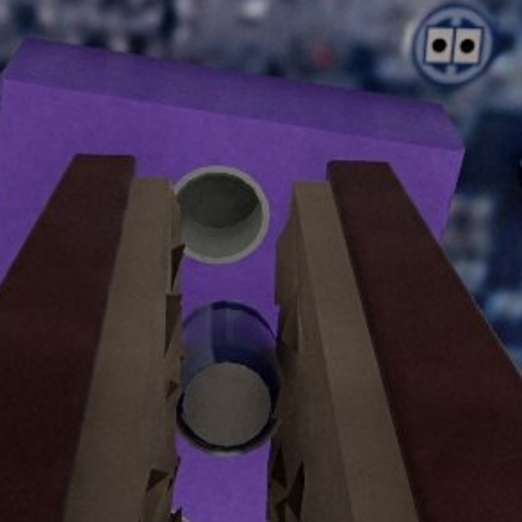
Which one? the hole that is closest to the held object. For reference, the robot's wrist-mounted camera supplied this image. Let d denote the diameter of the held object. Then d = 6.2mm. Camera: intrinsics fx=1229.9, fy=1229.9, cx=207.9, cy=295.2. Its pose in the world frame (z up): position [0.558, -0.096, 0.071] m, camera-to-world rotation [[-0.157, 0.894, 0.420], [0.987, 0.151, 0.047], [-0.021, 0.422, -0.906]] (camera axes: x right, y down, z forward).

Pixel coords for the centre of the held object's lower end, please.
(224, 346)

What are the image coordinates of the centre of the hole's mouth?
(216, 215)

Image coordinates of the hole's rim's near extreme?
(218, 171)

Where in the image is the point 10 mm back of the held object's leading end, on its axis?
(226, 399)

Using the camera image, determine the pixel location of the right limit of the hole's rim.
(263, 217)

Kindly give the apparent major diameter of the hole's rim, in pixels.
92 px

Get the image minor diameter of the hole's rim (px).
85 px

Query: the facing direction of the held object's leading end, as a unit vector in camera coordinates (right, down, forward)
[0.00, -0.24, 0.97]

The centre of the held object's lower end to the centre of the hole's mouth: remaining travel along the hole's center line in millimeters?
26 mm

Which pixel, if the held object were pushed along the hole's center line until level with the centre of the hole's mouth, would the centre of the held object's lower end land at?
(227, 196)

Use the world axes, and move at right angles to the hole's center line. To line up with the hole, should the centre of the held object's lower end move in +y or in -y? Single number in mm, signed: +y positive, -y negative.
-1

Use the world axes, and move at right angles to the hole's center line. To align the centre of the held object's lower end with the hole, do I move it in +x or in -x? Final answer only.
+x

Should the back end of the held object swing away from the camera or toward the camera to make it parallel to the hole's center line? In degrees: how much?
away, 11.3 degrees

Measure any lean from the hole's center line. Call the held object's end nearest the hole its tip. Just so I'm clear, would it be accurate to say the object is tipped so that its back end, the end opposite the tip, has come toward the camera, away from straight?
Yes

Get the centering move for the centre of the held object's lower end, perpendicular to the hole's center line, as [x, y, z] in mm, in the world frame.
[1.8, -0.6, 0.0]

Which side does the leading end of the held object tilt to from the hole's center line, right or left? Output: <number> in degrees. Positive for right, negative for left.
-0.7

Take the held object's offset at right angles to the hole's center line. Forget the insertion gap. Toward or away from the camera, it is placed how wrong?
Too much toward the camera

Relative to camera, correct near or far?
Far

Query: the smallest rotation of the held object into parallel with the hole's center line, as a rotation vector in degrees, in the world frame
[-1, 11, 0]

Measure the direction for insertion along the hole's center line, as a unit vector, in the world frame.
[0.00, 0.00, -1.00]

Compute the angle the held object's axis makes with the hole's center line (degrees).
11.3 degrees
